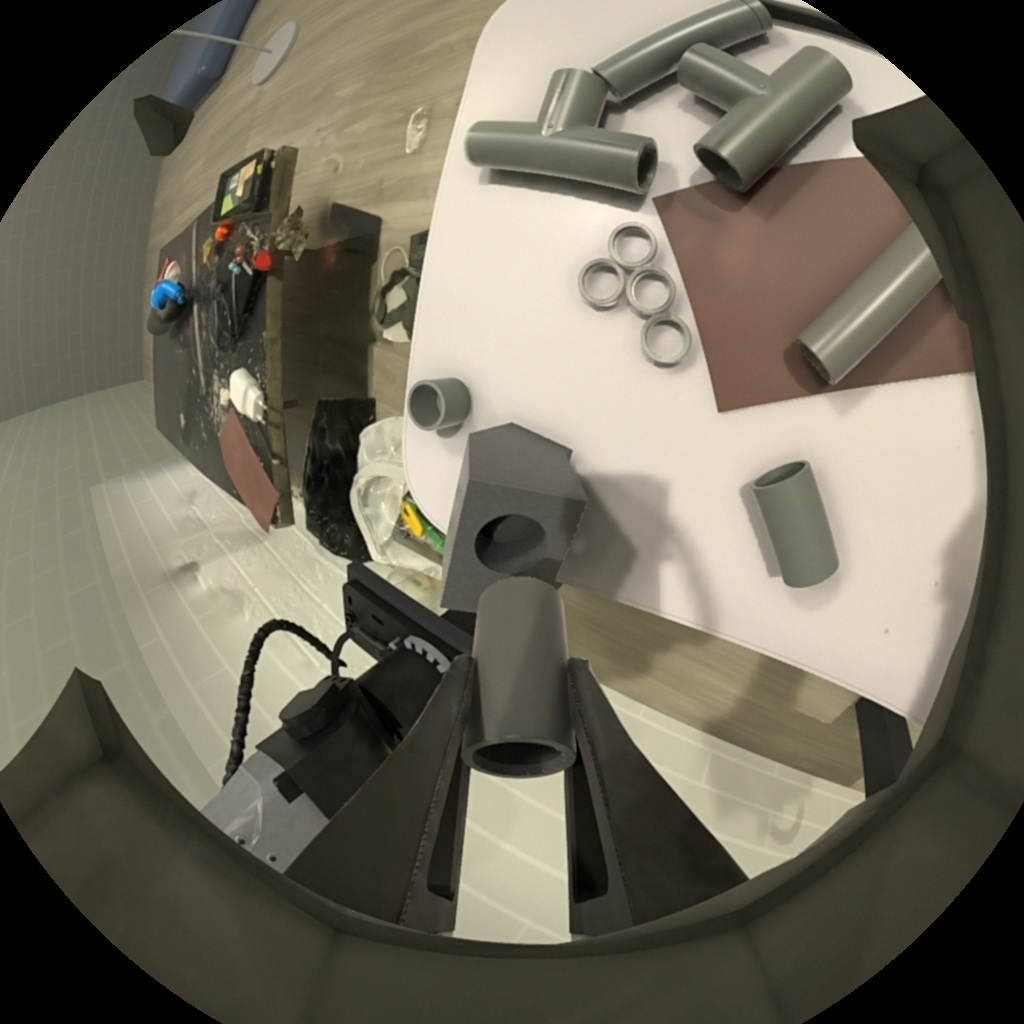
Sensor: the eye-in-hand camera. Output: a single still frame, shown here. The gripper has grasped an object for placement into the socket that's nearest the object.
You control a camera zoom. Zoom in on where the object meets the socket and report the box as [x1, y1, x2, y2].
[310, 380, 710, 780]
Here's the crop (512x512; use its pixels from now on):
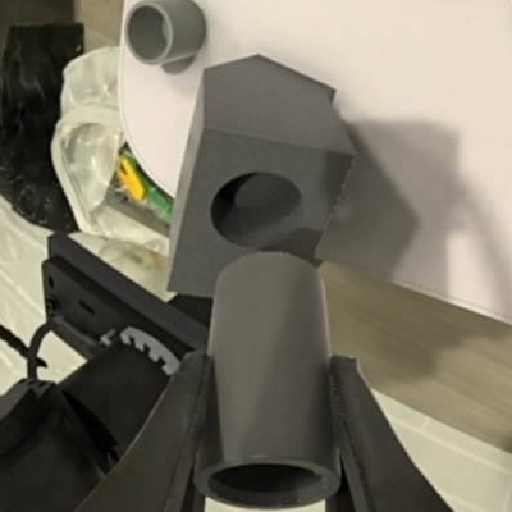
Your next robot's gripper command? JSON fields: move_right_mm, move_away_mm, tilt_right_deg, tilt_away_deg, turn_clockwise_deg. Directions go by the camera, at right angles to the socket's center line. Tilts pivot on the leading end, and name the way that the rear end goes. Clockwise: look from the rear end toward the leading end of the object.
{"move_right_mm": 0.0, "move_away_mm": 1.8, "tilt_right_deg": 7, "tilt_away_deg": 1, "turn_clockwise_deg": 0}
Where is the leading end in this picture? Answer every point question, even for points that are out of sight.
(269, 290)
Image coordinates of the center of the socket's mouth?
(257, 211)
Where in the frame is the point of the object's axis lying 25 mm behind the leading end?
(268, 376)
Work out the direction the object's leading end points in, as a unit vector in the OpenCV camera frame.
[0.02, -0.54, 0.84]
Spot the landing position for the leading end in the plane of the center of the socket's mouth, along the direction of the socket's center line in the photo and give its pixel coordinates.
(256, 206)
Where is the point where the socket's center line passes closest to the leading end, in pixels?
(270, 295)
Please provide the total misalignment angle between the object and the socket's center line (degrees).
7°
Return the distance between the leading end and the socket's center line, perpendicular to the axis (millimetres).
1.8 mm
